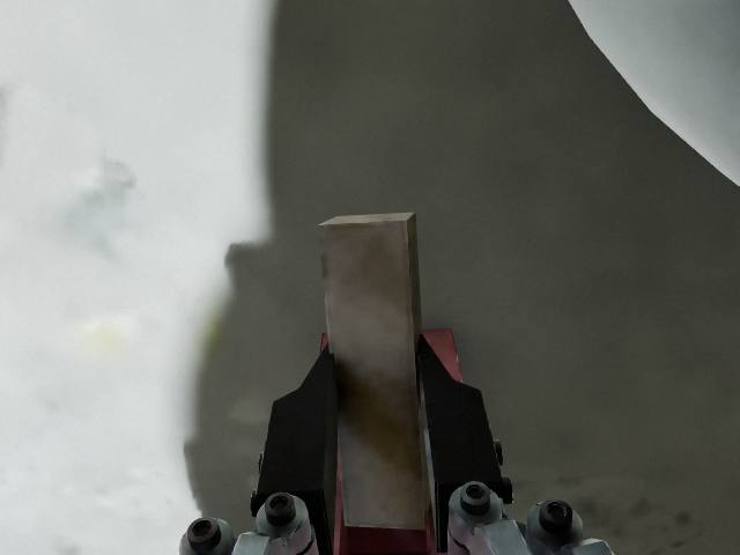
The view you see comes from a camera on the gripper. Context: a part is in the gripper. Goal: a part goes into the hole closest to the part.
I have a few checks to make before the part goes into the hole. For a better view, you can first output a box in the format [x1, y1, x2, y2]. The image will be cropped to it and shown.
[130, 95, 590, 555]
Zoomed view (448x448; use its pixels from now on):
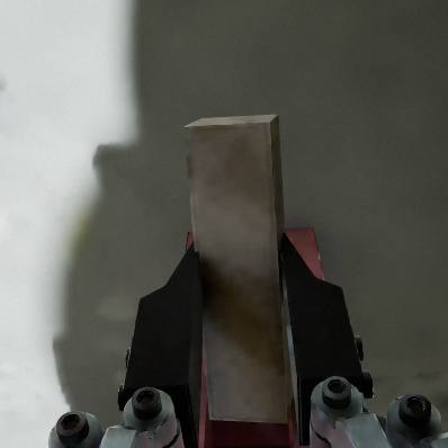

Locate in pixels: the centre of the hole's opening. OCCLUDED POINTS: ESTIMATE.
(248, 415)

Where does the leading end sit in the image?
(253, 402)

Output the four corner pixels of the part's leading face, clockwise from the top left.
(222, 383), (294, 386), (288, 424), (209, 420)

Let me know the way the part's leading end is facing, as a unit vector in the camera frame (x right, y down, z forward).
[0.07, 0.98, 0.20]

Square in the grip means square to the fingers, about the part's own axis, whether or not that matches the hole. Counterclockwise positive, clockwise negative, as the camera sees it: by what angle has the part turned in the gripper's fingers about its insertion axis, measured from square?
-9.8°

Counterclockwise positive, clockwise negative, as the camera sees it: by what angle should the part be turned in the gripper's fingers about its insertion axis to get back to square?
9.8°

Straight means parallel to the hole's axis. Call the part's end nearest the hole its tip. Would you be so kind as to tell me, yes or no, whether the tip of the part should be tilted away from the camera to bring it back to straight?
Yes

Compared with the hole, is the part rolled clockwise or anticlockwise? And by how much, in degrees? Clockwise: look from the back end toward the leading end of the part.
9.1 degrees clockwise

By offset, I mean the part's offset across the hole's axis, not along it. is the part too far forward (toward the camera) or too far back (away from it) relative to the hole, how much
too far back, 0.7 mm

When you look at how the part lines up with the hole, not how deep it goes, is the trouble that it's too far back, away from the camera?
Yes

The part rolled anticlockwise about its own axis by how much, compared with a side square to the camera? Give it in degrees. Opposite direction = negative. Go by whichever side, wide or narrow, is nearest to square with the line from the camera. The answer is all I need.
-11.1

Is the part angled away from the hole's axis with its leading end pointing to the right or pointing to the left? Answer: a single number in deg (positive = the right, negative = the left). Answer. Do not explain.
1.1
